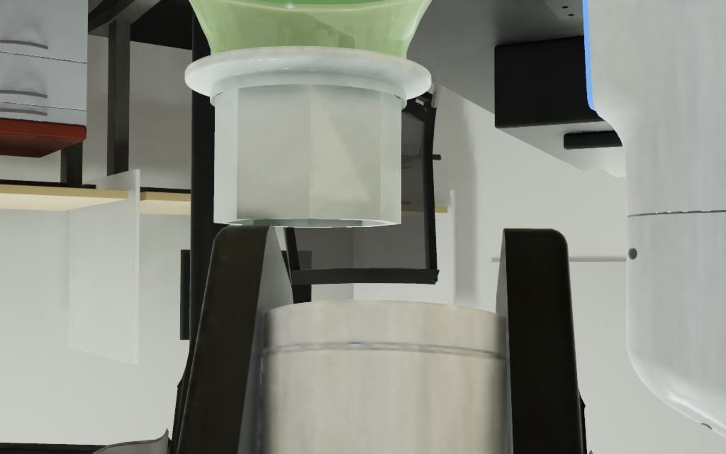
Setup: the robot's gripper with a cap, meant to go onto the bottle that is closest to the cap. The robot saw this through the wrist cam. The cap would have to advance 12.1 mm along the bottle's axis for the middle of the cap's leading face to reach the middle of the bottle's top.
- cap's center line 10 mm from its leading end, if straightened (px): x=387, y=404
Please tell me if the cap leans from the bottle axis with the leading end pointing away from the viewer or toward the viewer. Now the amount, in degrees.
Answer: away, 13.1 degrees
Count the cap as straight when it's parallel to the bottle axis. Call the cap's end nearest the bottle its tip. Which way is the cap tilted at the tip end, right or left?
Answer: Right
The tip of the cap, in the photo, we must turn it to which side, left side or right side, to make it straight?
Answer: left
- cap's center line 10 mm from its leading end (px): x=385, y=405
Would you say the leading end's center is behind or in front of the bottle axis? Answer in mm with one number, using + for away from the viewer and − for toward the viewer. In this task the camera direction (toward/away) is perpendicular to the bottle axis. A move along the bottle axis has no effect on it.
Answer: -10.8
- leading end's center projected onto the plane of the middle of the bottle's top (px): x=387, y=219
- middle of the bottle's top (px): x=307, y=223
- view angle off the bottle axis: 87.3 degrees
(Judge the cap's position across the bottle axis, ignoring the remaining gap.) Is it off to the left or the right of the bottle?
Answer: right
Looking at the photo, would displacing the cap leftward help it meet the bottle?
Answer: Yes
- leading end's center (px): x=387, y=320
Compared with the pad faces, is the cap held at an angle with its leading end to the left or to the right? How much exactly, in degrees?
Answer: left, 0.1 degrees
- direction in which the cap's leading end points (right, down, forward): [0.03, -0.96, 0.27]
